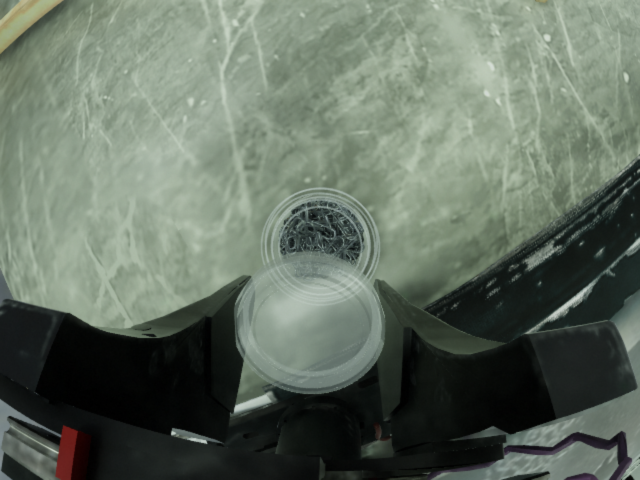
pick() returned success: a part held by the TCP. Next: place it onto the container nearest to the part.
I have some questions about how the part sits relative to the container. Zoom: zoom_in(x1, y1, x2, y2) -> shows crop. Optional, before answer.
zoom_in(190, 110, 480, 400)
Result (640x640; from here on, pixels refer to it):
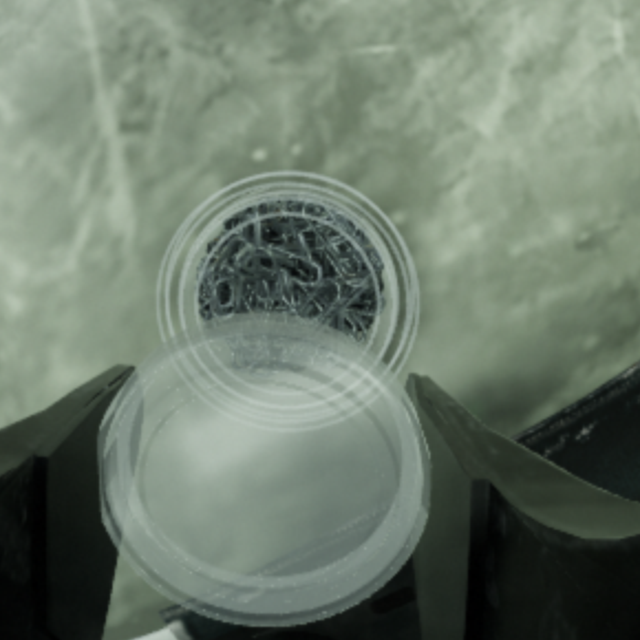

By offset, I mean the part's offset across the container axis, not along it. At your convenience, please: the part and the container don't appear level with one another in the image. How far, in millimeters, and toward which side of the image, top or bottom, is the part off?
Toward the bottom, 23.8 mm

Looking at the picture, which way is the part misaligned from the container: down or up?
Down

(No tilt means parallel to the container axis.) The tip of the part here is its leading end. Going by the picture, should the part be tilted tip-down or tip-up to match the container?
tip-down

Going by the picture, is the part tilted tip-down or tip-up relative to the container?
tip-up
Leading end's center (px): (264, 465)
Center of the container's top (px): (286, 306)
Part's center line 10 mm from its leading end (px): (260, 491)
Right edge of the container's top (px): (397, 307)
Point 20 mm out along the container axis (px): (282, 324)
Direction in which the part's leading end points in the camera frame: [0.04, -0.21, 0.98]
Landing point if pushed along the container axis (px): (274, 408)
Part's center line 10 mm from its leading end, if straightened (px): (260, 487)
